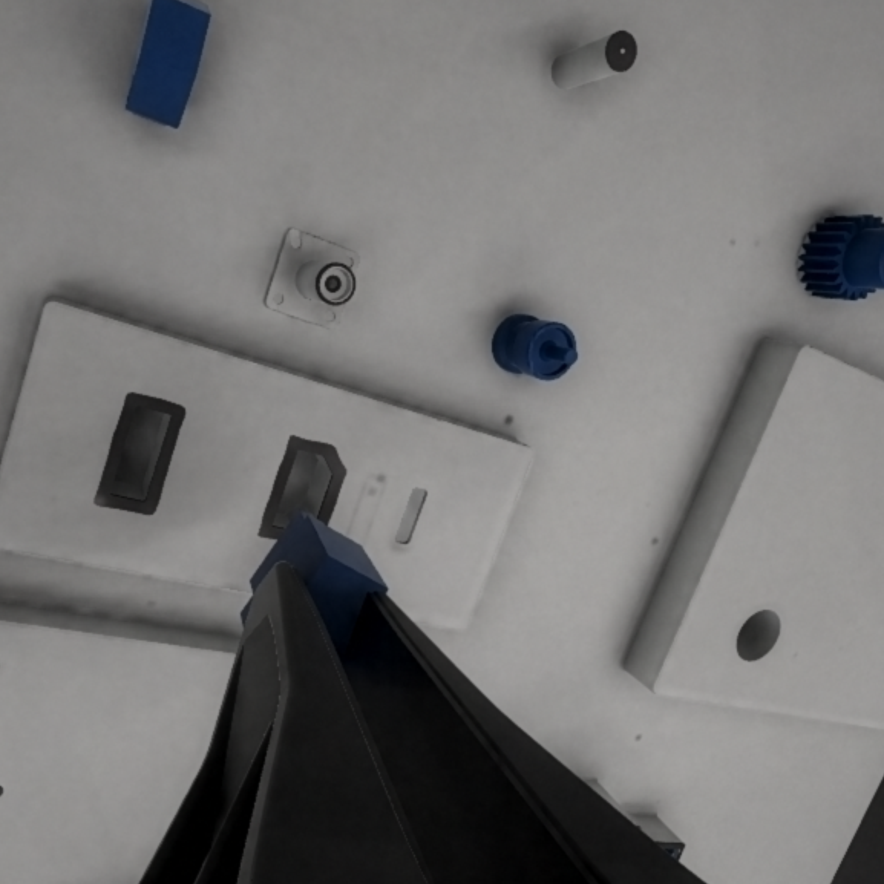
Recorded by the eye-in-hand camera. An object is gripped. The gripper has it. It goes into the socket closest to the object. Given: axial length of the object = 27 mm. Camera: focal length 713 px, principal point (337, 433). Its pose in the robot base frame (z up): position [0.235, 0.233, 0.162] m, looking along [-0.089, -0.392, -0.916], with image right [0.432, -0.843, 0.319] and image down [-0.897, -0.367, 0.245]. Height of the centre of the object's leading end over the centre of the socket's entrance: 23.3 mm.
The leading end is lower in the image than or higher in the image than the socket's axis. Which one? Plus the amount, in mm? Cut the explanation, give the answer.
Lower, 3.2 mm
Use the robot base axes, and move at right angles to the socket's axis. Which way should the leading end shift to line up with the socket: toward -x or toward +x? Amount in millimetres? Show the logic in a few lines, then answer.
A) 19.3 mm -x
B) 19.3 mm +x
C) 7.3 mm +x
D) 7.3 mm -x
Move to the right ≈ 9.6 mm, along [0.46, -0.89, 0.00]
Move toward the bottom of the picture ≈ -3.2 mm, along [-0.89, -0.46, 0.00]
x: 9.6 × 0.46 + -3.2 × -0.89 = 7.3 mm
Final answer: C
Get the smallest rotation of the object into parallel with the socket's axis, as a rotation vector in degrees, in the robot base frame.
[4, 3, 0]
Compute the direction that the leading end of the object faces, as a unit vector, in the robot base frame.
[0.05, -0.08, -1.00]
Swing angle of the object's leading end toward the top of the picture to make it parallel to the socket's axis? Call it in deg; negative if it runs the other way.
-1
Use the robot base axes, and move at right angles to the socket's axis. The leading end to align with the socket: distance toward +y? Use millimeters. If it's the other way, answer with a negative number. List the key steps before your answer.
Move to the right ≈ 9.6 mm, along [0.46, -0.89, 0.00]
Move toward the bottom of the picture ≈ -3.2 mm, along [-0.89, -0.46, 0.00]
y: 9.6 × -0.89 + -3.2 × -0.46 = -7.1 mm
Final answer: -7.1
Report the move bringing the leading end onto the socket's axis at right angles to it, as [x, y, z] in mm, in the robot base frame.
[7.3, -7.1, 0.0]
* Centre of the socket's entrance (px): (305, 493)
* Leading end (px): (290, 554)
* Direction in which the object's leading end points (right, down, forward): [-0.23, -0.26, 0.94]
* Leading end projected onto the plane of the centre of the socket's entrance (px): (263, 511)
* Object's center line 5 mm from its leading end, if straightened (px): (298, 564)
